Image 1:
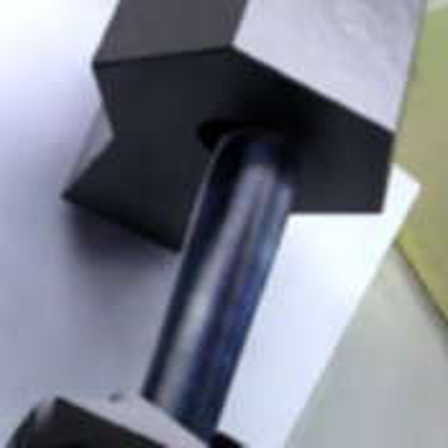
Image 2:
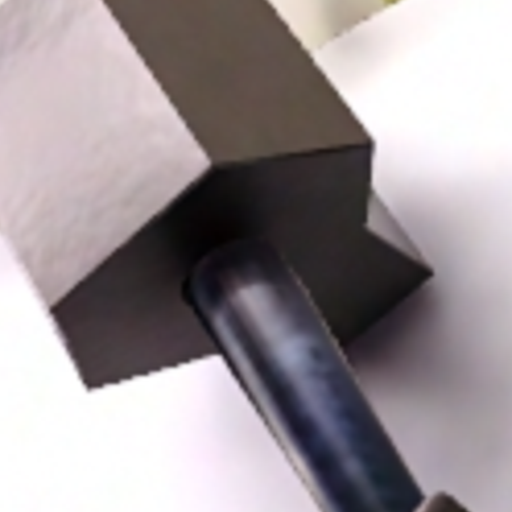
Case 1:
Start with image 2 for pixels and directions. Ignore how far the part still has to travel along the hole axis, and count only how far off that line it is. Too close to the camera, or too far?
Too close.

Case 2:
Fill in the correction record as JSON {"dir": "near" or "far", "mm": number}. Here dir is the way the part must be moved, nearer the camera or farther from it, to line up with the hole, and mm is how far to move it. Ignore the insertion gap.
{"dir": "far", "mm": 5.8}

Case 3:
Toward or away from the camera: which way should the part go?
Away from the camera
